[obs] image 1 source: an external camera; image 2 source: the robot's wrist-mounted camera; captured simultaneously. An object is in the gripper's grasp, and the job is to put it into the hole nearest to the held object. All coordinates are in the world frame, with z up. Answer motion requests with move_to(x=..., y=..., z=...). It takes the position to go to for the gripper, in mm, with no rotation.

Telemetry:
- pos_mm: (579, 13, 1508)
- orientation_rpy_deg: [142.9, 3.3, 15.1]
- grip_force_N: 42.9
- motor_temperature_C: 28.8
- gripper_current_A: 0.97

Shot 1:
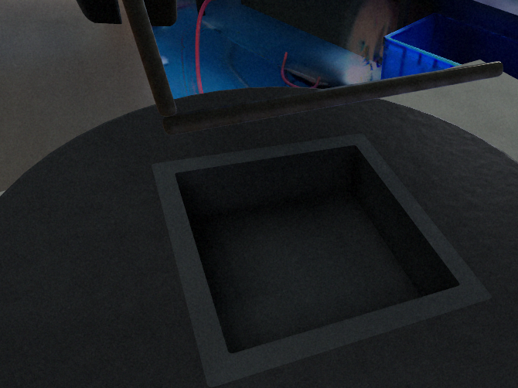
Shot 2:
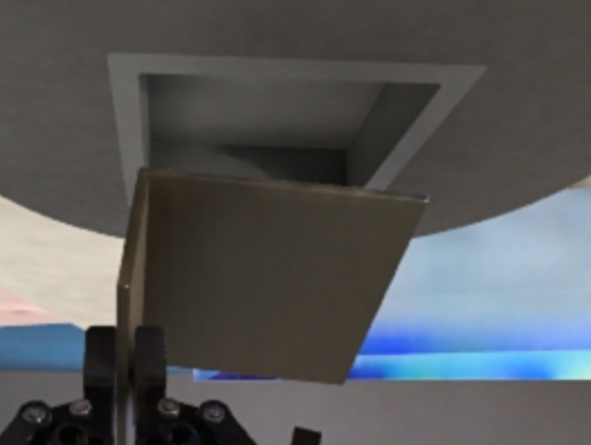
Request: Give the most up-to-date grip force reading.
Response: 42.9 N
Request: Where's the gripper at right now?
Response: (579, 13, 1508)
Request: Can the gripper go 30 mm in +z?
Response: move_to(x=579, y=13, z=1538)
